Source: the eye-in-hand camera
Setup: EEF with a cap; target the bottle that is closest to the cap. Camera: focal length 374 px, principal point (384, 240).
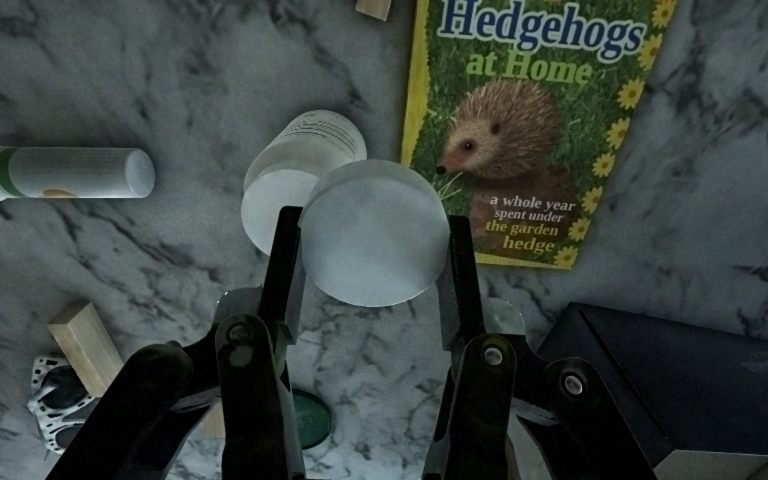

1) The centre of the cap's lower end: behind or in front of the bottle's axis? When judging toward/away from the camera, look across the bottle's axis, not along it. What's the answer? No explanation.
in front
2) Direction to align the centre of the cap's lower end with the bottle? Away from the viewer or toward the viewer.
away
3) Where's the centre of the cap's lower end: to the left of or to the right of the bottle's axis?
right
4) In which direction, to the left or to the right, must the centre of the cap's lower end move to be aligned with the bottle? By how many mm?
left, 28.0 mm
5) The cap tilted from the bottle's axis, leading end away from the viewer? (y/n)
no
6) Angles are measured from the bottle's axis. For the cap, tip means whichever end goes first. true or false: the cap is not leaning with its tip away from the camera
true
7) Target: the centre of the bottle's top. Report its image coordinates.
(294, 219)
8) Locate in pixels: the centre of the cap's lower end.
(373, 227)
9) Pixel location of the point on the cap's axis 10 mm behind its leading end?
(373, 243)
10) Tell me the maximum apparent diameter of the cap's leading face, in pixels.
143 px
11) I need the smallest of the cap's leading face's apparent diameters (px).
124 px
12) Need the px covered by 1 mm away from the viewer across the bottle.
2.3
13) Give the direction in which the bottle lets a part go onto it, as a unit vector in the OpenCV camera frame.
[-0.01, -0.48, 0.87]
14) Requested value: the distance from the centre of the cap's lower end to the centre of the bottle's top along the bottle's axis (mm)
21.9 mm
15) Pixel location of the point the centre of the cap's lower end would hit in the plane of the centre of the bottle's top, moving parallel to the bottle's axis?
(374, 201)
